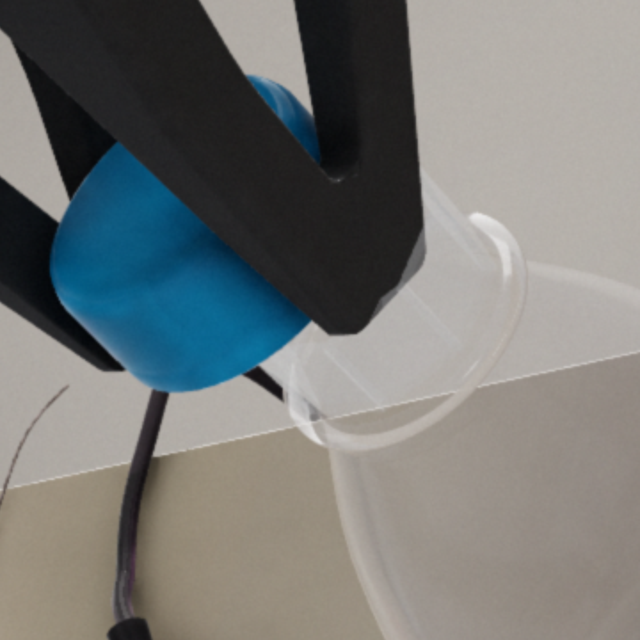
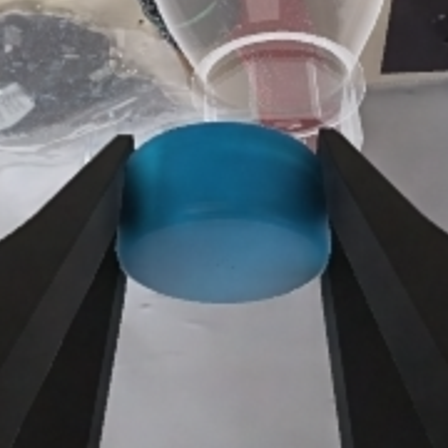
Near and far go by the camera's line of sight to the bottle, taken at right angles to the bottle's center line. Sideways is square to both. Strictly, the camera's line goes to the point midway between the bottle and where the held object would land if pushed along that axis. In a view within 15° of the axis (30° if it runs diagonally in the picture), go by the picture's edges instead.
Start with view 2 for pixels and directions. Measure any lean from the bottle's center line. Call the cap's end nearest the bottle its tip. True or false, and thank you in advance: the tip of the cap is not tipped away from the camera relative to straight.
False

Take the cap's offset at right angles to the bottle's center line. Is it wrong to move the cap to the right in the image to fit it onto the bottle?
No

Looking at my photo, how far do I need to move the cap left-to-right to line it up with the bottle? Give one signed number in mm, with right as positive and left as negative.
+9.8 mm

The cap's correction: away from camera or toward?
Toward the camera.
